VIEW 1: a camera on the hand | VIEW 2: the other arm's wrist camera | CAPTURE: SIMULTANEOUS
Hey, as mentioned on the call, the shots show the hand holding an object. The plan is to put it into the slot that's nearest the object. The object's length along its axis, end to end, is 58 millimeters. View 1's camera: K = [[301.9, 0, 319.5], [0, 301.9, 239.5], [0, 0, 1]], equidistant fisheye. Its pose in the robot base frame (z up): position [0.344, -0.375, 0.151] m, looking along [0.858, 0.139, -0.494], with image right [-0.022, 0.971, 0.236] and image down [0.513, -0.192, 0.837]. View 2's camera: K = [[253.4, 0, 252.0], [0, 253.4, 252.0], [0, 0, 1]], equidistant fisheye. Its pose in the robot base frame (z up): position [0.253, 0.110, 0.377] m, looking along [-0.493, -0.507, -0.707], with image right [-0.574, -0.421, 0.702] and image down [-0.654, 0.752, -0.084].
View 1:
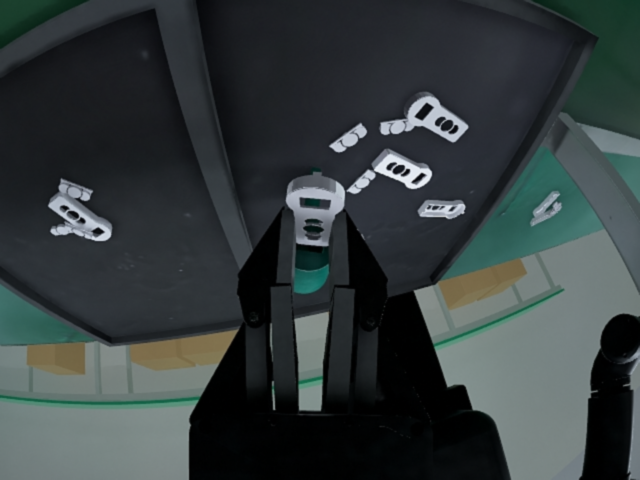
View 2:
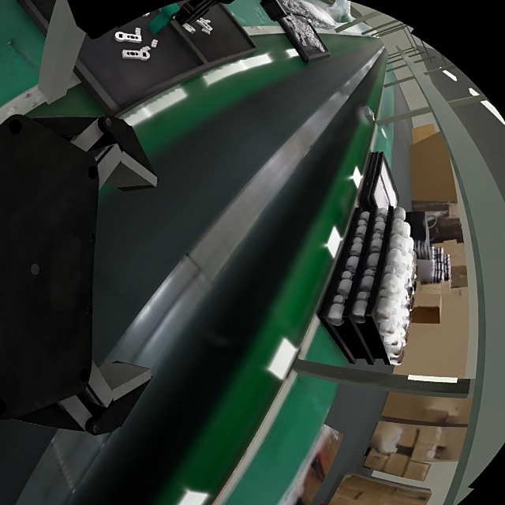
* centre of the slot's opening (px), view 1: [307, 244]
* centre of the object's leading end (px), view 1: [313, 238]
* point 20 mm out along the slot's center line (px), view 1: [311, 224]
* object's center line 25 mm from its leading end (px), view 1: [314, 218]
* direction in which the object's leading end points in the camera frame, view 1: [-0.04, 0.39, 0.92]
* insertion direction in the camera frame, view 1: [-0.13, 0.53, 0.84]
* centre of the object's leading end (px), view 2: [175, 17]
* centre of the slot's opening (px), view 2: [175, 15]
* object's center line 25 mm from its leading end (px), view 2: [183, 23]
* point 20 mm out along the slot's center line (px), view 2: [180, 21]
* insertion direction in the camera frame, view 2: [-0.52, -0.74, -0.43]
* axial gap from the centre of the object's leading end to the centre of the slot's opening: 0.0040 m
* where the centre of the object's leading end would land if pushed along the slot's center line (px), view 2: [174, 16]
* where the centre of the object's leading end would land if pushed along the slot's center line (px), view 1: [312, 242]

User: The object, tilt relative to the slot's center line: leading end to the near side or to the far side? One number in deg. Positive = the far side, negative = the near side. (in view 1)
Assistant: 10

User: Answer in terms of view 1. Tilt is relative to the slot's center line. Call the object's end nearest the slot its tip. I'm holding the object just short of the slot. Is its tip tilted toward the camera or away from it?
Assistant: Away from the camera.

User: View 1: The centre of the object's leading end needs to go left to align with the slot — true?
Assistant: yes

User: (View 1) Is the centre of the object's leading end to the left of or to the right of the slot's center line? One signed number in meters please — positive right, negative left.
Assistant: 0.0024

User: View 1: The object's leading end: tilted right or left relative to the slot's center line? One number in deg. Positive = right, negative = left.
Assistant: 4

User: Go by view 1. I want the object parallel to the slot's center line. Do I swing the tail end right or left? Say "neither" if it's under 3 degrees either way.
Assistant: right
